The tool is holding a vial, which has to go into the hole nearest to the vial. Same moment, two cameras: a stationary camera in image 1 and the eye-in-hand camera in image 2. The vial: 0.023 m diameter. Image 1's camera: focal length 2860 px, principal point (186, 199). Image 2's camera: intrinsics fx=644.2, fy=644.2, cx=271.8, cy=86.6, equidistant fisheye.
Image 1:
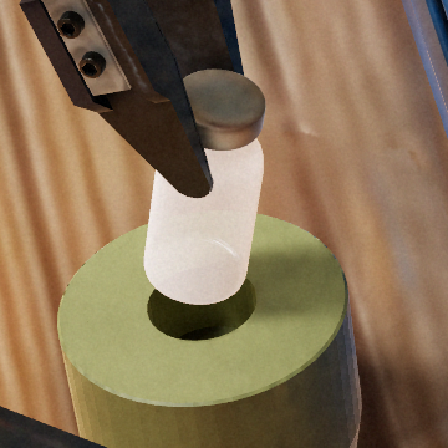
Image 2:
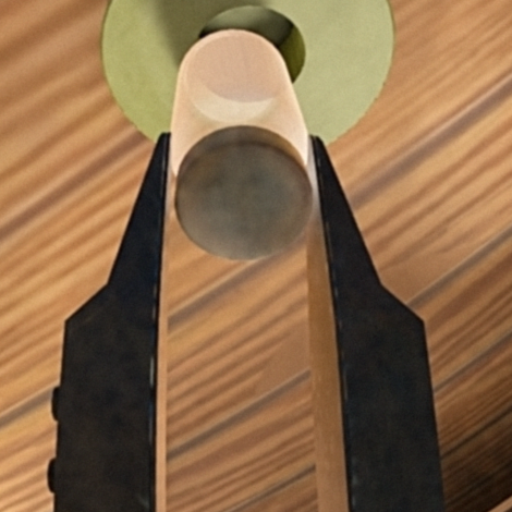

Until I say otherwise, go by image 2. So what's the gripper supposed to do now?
Swing the vial's rear end 14° away from the viewer, pivoting on its leading end. Move the vial 4.1 mm to the right and 1.9 mm toward the viewer. Then slide it straight in.
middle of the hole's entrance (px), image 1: (201, 303)
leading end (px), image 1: (194, 271)
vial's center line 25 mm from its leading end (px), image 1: (206, 190)
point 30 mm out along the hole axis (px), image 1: (184, 200)
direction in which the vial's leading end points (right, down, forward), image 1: [-0.10, 0.73, 0.68]
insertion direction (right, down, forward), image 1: [0.13, 0.77, 0.63]
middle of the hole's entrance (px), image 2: (249, 56)
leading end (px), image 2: (232, 79)
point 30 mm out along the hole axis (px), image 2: (259, 143)
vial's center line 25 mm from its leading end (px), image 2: (237, 128)
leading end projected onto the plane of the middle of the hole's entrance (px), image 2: (231, 65)
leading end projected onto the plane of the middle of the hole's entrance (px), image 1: (197, 290)
